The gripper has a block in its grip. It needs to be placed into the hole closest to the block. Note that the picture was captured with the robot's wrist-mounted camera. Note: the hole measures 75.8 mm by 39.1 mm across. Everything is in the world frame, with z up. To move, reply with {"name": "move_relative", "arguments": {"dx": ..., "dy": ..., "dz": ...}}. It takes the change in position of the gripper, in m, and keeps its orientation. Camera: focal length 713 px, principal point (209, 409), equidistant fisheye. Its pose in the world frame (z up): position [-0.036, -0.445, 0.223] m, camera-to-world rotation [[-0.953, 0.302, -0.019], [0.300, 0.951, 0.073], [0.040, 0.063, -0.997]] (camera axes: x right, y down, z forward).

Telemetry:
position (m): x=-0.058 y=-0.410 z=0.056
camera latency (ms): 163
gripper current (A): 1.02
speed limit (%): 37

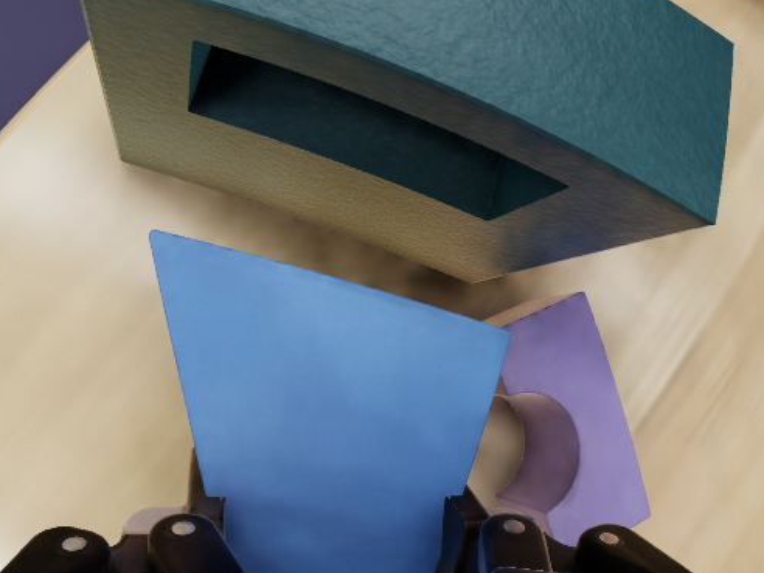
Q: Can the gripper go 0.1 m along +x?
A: {"name": "move_relative", "arguments": {"dx": 0.100, "dy": 0.000, "dz": 0.000}}

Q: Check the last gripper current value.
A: 1.02 A

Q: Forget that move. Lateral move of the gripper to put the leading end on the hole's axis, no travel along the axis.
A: {"name": "move_relative", "arguments": {"dx": 0.001, "dy": -0.001, "dz": 0.010}}
